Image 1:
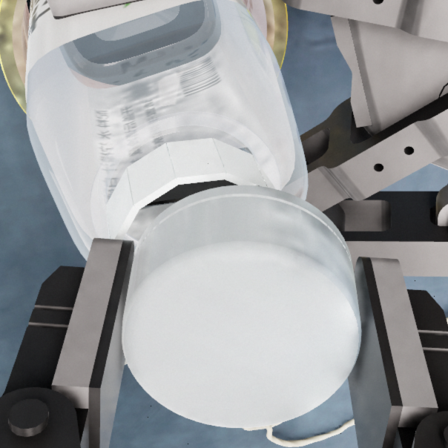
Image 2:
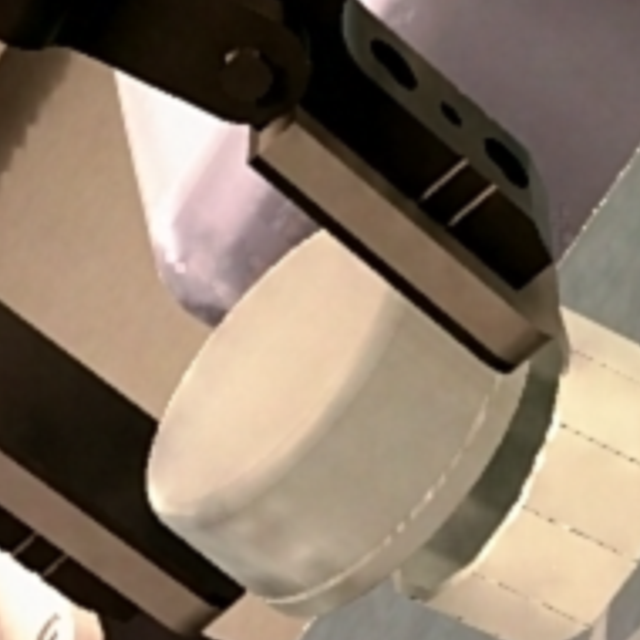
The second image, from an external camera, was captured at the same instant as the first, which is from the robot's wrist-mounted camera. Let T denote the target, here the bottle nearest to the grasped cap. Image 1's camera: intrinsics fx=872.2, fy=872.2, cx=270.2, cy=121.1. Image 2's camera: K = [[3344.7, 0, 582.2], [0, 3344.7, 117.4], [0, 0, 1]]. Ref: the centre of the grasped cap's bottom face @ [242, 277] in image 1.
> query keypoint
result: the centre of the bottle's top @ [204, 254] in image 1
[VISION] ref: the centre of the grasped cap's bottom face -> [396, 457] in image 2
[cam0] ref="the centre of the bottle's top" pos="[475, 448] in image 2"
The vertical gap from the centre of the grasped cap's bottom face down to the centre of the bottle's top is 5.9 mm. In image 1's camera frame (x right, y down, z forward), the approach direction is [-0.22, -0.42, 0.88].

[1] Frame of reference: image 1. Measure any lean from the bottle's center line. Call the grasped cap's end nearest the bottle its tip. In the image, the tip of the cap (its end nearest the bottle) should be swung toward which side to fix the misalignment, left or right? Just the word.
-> left

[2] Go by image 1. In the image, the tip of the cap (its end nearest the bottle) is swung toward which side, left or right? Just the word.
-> right

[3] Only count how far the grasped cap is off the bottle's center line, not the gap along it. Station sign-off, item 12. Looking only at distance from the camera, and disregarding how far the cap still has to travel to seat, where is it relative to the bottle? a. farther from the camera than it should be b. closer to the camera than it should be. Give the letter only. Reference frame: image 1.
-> a

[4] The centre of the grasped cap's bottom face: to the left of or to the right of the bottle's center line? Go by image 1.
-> right

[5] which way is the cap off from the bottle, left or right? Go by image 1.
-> right
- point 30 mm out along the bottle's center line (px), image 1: [234, 359]
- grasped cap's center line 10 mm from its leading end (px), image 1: [242, 313]
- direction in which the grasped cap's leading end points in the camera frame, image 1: [-0.03, -0.48, 0.88]
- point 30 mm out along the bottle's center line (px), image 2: [232, 329]
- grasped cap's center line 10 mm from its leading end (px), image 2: [327, 403]
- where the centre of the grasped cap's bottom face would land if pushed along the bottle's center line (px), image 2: [442, 480]
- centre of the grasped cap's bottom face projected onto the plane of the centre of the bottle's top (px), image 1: [236, 259]
